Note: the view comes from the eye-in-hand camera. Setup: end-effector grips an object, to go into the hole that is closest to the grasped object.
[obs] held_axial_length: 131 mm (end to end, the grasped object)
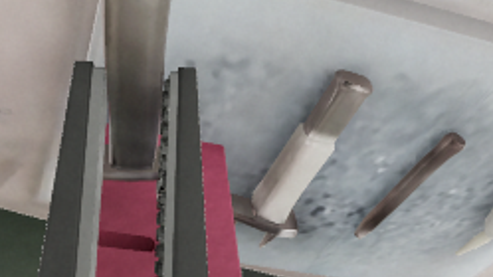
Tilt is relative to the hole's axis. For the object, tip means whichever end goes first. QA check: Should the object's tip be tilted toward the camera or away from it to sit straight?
The tip should be tilted 14° toward the camera.
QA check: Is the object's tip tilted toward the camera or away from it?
The tip is tilted 14° away from the camera.
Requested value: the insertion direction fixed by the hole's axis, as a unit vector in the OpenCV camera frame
[-0.28, 0.70, 0.66]
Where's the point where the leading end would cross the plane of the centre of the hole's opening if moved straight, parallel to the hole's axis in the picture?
[119, 221]
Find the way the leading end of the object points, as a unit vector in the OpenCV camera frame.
[-0.07, 0.58, 0.81]
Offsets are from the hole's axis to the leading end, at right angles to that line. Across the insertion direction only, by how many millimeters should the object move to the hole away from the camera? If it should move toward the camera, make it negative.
-8.8 mm
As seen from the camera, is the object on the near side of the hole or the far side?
far
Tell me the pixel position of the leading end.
[127, 200]
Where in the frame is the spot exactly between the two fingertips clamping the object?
[134, 89]
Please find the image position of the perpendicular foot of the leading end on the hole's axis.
[126, 220]
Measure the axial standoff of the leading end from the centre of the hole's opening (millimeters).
14.9 mm
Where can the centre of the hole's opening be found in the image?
[118, 240]
